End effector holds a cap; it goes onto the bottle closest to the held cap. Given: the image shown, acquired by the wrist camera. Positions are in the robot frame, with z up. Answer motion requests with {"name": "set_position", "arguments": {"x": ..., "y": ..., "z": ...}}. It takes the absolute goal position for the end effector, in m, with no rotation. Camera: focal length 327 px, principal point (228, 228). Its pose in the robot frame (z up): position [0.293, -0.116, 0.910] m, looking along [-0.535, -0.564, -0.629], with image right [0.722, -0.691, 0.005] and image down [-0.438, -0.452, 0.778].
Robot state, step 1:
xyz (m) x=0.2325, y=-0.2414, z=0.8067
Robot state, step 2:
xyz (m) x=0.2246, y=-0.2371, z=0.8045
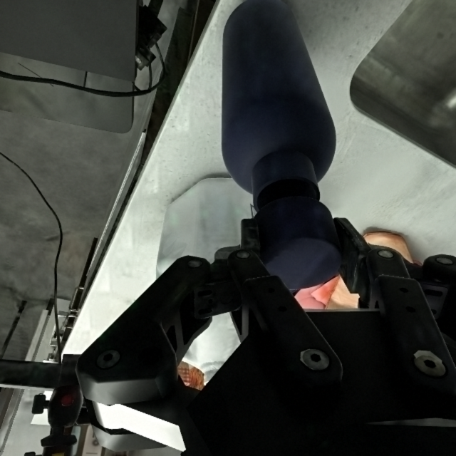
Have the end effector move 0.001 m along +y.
{"name": "set_position", "arguments": {"x": 0.2246, "y": -0.2361, "z": 0.8045}}
